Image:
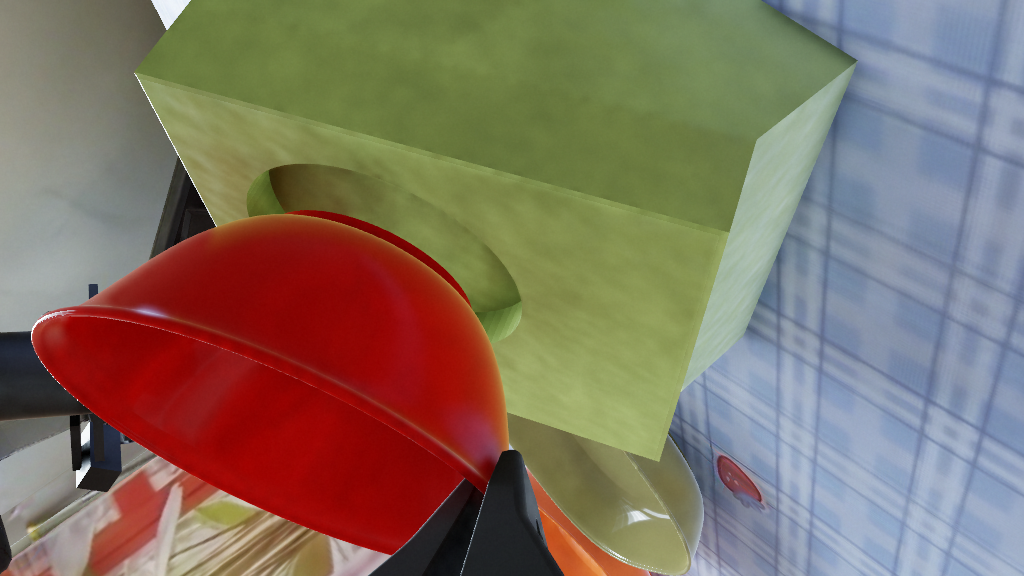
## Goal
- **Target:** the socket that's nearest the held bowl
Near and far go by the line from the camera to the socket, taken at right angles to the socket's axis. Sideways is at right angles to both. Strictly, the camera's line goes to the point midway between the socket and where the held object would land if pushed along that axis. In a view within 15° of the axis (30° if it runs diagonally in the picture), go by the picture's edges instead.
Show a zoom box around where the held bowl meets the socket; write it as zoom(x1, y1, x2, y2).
zoom(60, 0, 630, 570)
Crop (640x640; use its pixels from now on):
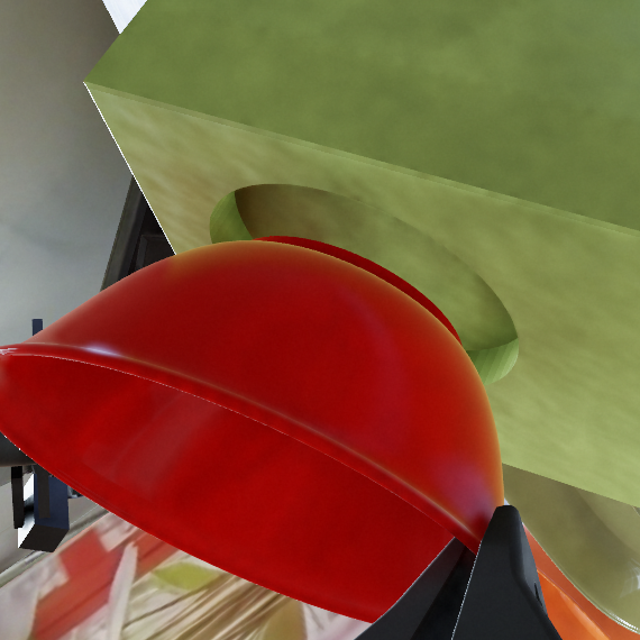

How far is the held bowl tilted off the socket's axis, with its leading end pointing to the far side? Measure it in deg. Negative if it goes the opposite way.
+1

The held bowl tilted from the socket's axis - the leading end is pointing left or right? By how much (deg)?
0°

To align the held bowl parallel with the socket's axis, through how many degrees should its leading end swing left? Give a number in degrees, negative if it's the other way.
0

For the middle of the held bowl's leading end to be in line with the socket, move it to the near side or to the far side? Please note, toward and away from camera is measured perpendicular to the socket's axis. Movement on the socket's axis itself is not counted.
Far side

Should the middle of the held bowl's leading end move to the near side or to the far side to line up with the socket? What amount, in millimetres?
Far side, 17 mm
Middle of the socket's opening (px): (362, 297)
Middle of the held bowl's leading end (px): (346, 317)
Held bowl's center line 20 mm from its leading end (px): (307, 394)
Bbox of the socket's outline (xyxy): [209, 184, 518, 389]
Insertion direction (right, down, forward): [0.34, -0.81, 0.48]
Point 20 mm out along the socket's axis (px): (326, 367)
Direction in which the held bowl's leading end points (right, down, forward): [0.33, -0.81, 0.49]
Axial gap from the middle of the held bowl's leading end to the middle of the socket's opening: 14 mm
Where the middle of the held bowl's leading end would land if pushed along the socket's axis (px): (374, 265)
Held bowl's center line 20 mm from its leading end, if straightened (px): (306, 394)
